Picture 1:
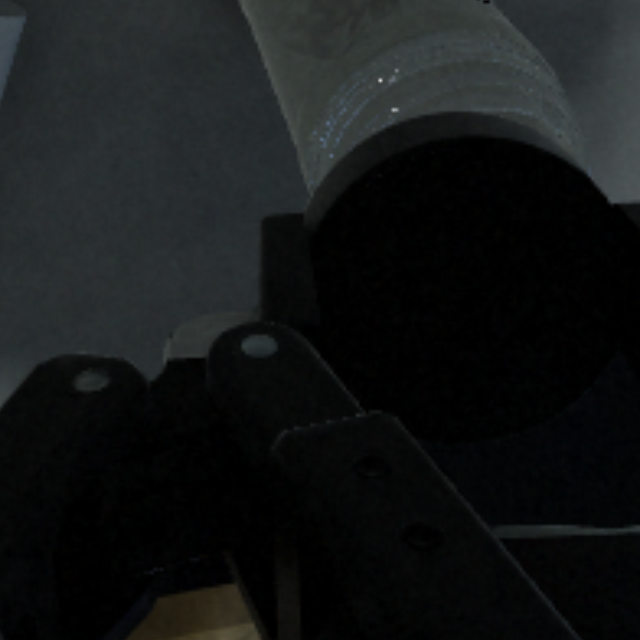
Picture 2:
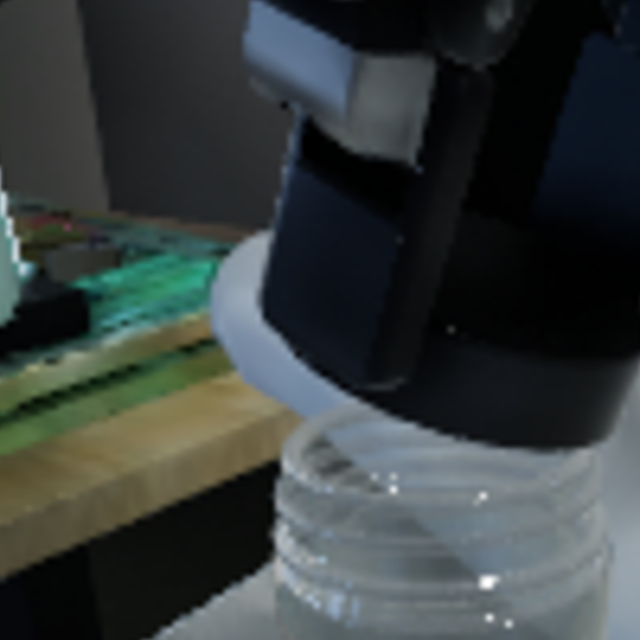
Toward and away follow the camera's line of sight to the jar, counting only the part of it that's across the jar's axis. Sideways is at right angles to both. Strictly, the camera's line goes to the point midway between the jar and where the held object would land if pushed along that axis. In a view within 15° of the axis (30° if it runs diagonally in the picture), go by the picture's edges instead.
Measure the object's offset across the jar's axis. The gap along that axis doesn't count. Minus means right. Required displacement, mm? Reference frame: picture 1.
-7.1 mm

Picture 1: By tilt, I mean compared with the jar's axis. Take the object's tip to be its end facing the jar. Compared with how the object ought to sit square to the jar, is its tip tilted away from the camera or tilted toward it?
Away from the camera
